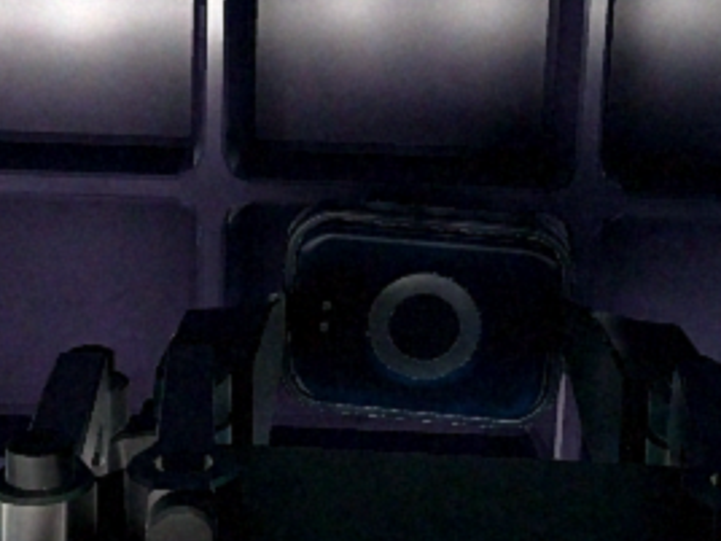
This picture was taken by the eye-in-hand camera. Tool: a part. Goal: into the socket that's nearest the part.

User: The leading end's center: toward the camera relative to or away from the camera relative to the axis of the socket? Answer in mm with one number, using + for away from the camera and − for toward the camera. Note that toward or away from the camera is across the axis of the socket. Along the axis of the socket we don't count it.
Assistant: -12.8

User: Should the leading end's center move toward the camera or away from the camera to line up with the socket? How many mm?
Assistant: 12.8 mm away

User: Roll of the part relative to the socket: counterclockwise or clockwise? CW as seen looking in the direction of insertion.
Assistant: Clockwise

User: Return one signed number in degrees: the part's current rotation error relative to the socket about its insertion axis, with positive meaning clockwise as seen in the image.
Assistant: 3

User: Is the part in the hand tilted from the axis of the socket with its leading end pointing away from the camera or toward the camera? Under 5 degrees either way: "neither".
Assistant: neither

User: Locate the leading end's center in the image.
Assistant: [422, 305]

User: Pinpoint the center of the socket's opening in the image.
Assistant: [392, 344]

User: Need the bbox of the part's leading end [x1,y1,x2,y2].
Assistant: [279, 195, 567, 410]

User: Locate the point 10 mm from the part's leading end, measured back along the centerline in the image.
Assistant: [423, 326]

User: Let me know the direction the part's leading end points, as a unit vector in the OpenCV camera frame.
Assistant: [0.05, -0.22, 0.97]

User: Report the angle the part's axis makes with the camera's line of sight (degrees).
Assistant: 22

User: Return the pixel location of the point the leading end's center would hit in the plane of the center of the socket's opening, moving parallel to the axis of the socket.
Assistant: [418, 279]

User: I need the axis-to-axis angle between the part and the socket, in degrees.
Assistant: 3

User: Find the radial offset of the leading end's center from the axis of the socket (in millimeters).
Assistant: 14.4
